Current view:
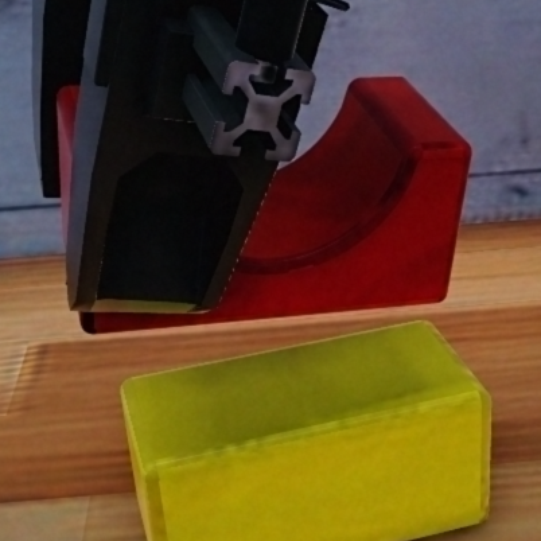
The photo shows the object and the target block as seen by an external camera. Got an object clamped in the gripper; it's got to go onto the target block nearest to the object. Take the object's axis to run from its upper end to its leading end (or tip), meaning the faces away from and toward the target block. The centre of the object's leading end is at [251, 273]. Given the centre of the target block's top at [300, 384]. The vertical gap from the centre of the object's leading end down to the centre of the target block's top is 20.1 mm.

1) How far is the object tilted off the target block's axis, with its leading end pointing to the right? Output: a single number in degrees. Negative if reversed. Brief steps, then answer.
Leading end at [251, 273]
10 mm back along its center line: [255, 221]
If it were straight, that would be at [246, 220]
The difference has a component of 8.4 px to the right
At about 6.13 px/mm, that's 8.4 / 6.13 = 1.4 mm
Its upper end leans asin(1.4 / 10) = 8° that way, so its leading end points to the left
Answer: -8
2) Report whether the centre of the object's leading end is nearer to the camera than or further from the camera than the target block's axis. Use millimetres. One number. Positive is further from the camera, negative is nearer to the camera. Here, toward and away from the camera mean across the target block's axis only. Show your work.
Leading end at [251, 273], target block at [300, 384]
Gap along the axis ≈ 20.1 mm
Pushed straight on, it lands at [260, 374]
Its miss has a component of 13.0 px further from the camera
Scale that way ≈ 3.16 px/mm
Offset = 13.0 / 3.16 = 4.1 mm
Answer: 4.1
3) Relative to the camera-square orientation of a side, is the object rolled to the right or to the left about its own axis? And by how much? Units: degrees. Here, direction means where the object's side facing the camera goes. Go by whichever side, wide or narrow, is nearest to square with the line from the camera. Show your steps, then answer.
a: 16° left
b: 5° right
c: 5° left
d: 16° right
Across its leading end, its midline runs from [71, 288] to [415, 260]
Square to the camera, that would run from [73, 261] to [427, 286]
So it's rolled about 16° to the right
Answer: d
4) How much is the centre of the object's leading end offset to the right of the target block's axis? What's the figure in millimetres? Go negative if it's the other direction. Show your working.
Leading end at [251, 273], target block at [300, 384]
Gap along the axis ≈ 20.1 mm
Pushed straight on, it lands at [260, 374]
Its miss has a component of 39.2 px to the left
Scale that way ≈ 5.73 px/mm
Offset = 39.2 / 5.73 = 6.8 mm
Answer: -6.8
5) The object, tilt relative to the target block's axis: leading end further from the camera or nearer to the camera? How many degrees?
further, 4°
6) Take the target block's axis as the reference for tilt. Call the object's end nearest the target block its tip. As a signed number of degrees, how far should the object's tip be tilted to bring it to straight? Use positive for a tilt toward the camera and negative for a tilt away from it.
+4°
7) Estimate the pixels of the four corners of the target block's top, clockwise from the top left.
[118, 376], [430, 314], [494, 393], [142, 470]
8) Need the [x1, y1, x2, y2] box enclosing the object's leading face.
[61, 220, 449, 340]
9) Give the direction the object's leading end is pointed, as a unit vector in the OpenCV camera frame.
[-0.08, 0.86, 0.51]
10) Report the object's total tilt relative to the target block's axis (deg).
9°
